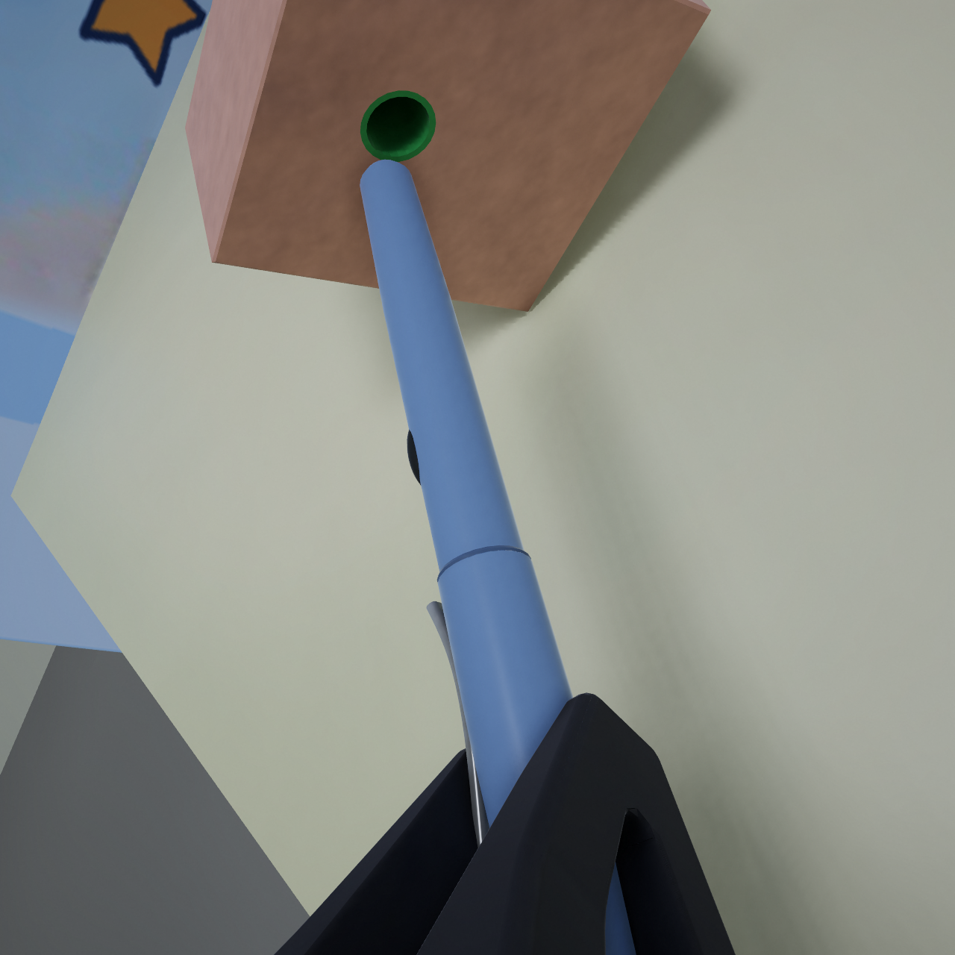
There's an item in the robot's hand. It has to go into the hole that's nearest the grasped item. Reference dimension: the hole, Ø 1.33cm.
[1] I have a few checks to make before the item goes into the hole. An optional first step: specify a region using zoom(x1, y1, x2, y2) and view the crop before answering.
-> zoom(220, 80, 500, 360)
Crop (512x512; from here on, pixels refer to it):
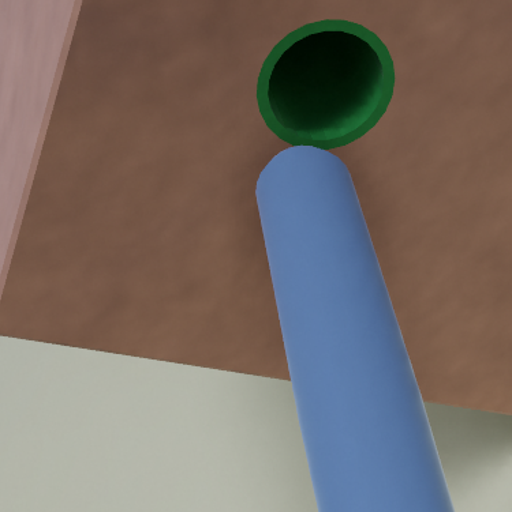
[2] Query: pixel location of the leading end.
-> (300, 176)
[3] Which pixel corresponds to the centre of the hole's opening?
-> (326, 87)
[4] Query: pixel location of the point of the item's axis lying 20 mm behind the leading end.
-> (334, 308)
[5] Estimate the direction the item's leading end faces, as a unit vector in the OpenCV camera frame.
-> [-0.22, -0.82, 0.52]
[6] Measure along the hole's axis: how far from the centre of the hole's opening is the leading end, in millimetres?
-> 19 mm
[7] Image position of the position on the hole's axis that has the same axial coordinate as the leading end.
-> (370, 186)
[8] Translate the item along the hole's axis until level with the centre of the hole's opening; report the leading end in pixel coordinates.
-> (260, 76)
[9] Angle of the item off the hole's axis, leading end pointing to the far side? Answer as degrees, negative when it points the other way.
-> -1.2
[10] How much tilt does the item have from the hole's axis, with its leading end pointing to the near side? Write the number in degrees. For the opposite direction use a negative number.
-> 1.2
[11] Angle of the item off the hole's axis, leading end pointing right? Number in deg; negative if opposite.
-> 5.1
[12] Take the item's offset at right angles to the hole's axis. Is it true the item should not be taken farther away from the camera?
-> No
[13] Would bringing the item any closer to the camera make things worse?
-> Yes
